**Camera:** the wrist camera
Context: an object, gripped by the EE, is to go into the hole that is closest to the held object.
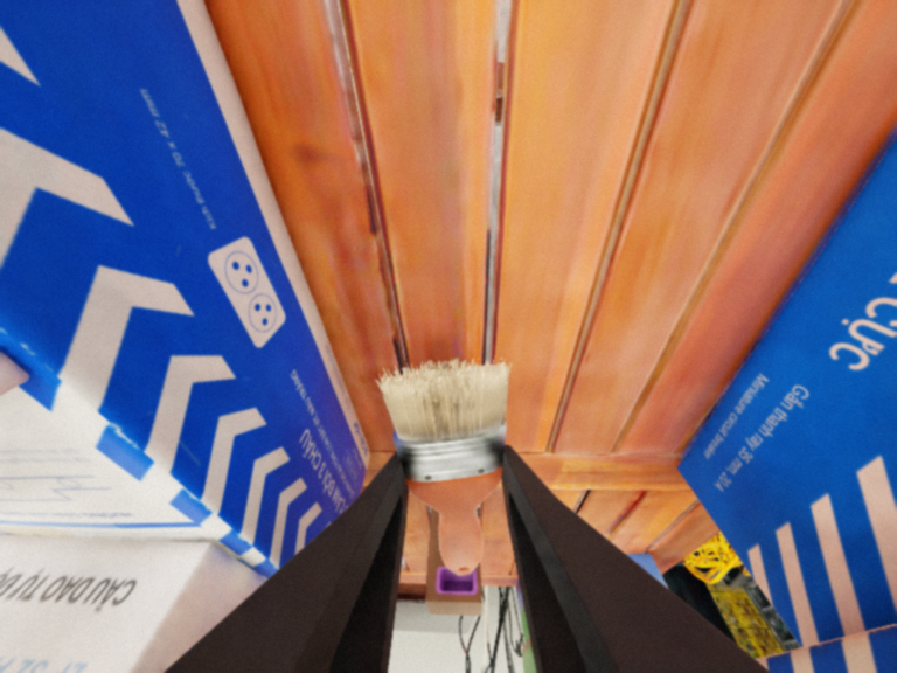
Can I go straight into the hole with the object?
Not yet. Turn the object 7° clockwise, as seen from its back end. Move the object 5.2 mm left. Then guide it straight in.
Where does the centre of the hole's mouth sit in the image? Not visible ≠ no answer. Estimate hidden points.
(456,580)
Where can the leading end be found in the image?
(463,568)
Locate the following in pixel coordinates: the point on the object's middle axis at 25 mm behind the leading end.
(461,553)
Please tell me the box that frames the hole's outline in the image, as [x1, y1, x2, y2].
[439, 569, 473, 591]
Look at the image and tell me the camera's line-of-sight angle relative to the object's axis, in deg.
14
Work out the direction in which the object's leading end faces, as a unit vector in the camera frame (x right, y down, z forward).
[0.06, 0.81, 0.58]
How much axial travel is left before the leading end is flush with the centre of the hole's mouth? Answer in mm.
Unclear from nearly end-on: about 3 to 28 mm. A side view would help.
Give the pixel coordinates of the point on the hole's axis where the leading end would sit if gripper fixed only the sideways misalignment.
(454,568)
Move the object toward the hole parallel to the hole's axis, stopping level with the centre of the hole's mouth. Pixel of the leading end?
(464,579)
